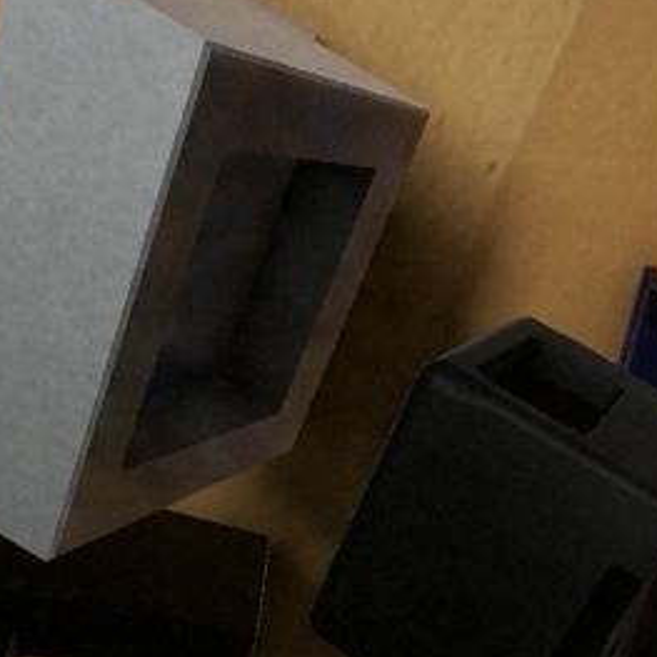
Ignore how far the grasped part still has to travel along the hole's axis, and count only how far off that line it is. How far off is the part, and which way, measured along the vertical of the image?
7.2 mm toward the bottom
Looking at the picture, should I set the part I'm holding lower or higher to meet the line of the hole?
higher
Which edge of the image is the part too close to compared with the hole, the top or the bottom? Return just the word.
bottom
